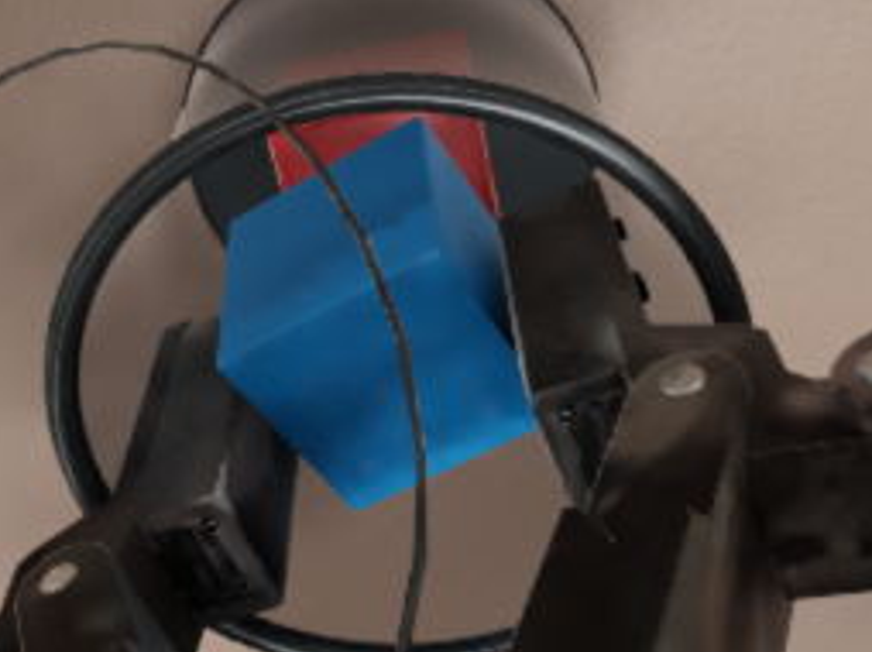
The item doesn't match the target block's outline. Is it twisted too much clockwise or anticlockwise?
anticlockwise
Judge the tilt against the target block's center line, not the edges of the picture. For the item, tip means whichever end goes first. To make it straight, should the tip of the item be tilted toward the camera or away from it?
The tip should be tilted 8° away from the camera.
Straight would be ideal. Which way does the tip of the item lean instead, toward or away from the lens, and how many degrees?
Toward the lens, 8°
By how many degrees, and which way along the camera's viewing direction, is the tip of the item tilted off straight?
8° toward the camera
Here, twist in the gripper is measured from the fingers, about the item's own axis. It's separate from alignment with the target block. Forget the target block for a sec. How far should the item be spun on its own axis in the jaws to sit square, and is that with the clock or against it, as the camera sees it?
11 degrees with the clock
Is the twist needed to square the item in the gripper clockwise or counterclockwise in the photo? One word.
clockwise
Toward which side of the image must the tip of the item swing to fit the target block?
Right
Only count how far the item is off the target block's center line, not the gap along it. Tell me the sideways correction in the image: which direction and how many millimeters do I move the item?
Right, 2 mm
